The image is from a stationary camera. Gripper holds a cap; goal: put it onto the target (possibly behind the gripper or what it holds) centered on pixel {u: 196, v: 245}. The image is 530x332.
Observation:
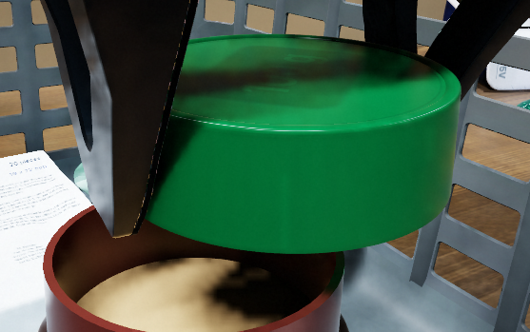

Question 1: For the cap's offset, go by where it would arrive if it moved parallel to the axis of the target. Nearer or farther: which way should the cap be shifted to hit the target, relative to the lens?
Nearer
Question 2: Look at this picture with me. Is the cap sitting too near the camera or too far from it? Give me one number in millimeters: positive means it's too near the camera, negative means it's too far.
-8.0 mm
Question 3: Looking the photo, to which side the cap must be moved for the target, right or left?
Left
